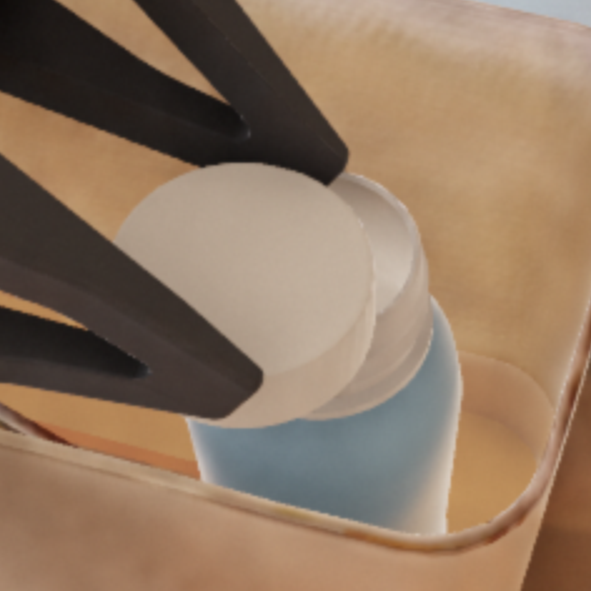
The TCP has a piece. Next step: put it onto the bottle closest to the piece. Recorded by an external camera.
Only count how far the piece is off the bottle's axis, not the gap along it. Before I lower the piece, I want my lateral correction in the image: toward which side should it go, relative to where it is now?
The right.
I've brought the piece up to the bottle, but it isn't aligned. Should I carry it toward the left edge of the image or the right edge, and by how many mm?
The right edge, 11.8 mm
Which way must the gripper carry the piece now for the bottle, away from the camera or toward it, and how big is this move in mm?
Away from the camera, 12.9 mm.
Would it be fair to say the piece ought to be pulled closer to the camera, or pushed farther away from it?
pushed
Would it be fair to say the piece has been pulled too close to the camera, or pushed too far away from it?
pulled
